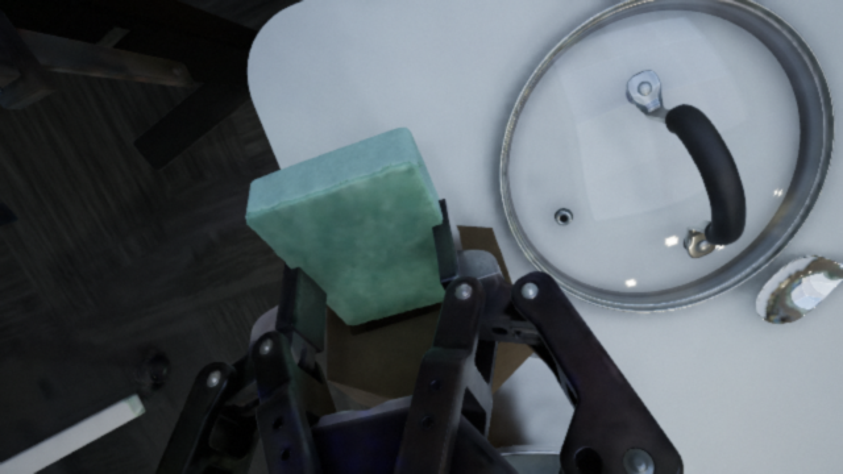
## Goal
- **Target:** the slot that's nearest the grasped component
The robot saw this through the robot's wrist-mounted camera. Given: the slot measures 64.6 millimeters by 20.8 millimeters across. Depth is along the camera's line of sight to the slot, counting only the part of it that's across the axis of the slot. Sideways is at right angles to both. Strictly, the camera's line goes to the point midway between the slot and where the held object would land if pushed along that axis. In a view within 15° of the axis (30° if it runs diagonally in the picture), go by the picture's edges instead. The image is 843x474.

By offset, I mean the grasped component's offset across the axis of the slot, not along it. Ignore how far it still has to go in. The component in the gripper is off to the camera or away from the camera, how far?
Away from the camera, 1.6 mm.
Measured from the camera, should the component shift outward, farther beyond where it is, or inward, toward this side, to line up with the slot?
Inward
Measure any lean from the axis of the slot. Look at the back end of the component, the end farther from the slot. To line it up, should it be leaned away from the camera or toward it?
Away
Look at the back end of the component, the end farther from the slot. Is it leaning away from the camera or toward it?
Toward it
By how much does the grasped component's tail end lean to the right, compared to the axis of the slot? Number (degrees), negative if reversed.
1
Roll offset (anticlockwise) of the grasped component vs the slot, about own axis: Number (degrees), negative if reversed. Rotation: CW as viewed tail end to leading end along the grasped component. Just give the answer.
-2
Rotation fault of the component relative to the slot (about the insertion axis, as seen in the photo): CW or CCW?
CW
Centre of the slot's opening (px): [413, 299]
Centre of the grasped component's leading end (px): [410, 296]
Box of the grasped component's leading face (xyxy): [353, 265, 470, 325]
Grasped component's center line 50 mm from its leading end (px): [365, 231]
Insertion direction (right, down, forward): [0.34, 0.60, 0.72]
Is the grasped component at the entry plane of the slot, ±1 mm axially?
Yes
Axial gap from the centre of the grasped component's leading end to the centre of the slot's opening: 0.9 mm
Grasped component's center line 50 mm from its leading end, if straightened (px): [362, 229]
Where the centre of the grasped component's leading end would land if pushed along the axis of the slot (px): [410, 297]
